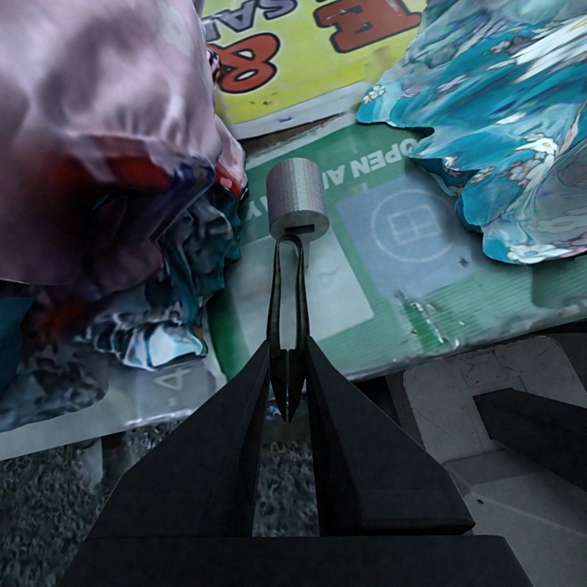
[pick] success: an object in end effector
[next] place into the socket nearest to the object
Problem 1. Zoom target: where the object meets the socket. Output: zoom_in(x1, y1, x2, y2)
zoom_in(210, 190, 340, 320)
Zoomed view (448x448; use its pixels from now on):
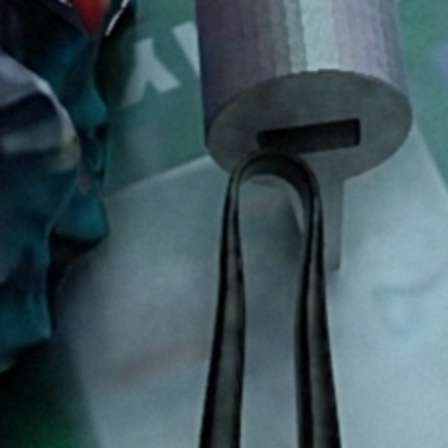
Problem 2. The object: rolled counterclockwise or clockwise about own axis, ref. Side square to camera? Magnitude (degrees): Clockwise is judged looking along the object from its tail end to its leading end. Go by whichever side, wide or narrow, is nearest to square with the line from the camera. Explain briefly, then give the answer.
Across its leading end, its midline runs from (246, 155) to (297, 160)
Square to the camera, that would run from (246, 157) to (297, 158)
So it's rolled about 9° clockwise
Final answer: clockwise, 9°
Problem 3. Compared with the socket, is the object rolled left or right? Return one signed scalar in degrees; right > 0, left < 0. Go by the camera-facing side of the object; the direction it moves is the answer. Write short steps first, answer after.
Across its leading end, its midline runs from (246, 155) to (297, 160)
Matched to the socket, that would run from (246, 159) to (297, 156)
So it's rolled about 17° right
Final answer: 17
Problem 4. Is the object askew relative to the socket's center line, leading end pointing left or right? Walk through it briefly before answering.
Leading end at (272, 157)
50 mm back along its center line: (270, 430)
If it were straight, that would be at (298, 428)
The difference has a component of 28.1 px left
At about 6.0 px/mm, that's 28.1 / 6.0 = 4.7 mm
Its tail end leans asin(4.7 / 50) = 5° that way, so its leading end points right
Final answer: right
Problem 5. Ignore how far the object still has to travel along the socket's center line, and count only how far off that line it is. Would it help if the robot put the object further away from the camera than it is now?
No
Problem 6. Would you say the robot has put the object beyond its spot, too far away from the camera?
Yes
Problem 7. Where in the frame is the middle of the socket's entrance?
(309, 139)
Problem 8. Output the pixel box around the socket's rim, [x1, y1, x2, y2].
[254, 117, 360, 159]
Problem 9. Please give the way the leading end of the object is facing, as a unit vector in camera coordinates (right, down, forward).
[0.00, -0.97, 0.23]
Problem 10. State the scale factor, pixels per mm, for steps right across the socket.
5.5
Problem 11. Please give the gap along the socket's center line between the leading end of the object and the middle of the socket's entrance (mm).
1.9 mm
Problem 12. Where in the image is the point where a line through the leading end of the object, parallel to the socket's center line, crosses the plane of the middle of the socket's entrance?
(271, 148)
